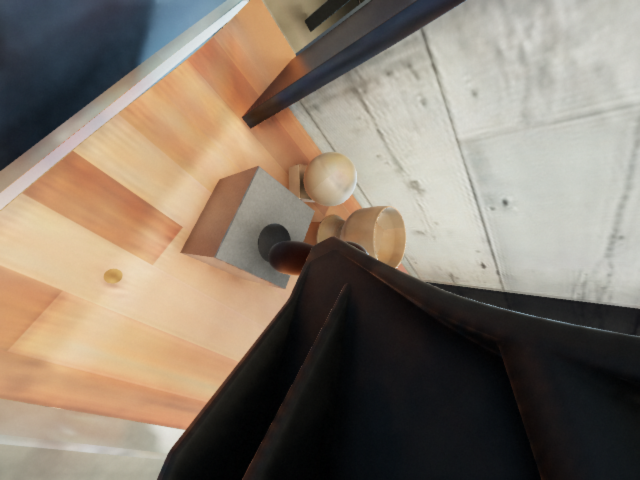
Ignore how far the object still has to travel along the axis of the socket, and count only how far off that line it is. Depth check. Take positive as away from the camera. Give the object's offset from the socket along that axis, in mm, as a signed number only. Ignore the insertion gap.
+2
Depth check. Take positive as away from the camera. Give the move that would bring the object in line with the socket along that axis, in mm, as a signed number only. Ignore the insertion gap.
-2
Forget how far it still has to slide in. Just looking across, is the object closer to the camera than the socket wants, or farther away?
farther away
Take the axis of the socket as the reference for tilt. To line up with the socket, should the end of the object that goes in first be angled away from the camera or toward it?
toward
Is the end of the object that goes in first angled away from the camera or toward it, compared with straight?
away
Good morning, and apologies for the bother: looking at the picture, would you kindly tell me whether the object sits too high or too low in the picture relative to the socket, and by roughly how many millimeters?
Too low, by 8 mm
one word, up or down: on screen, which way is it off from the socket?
down
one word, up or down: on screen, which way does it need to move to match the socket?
up
